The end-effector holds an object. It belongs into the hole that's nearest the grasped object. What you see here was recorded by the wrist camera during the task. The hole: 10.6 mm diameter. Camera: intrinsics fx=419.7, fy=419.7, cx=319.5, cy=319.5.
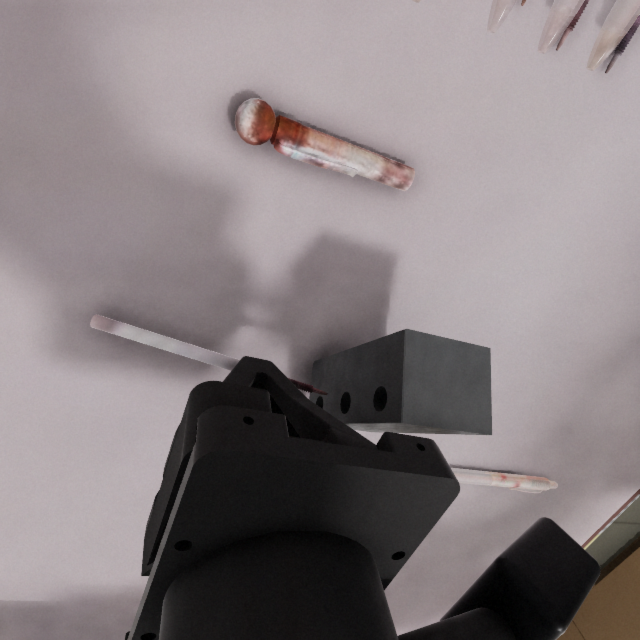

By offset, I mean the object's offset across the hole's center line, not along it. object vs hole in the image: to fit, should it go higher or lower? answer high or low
low
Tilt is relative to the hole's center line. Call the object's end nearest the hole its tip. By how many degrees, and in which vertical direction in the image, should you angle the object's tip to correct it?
9° up
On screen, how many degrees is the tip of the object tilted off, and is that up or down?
9°, down
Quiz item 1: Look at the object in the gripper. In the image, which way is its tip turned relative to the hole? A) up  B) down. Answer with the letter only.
B
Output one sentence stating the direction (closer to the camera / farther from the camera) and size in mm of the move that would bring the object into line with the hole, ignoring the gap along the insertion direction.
Move it 5.7 mm closer to the camera.
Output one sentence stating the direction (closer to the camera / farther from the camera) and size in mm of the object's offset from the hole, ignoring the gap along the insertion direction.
The object is 5.7 mm farther from the camera.
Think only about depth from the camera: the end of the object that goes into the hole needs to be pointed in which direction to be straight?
Away from the camera
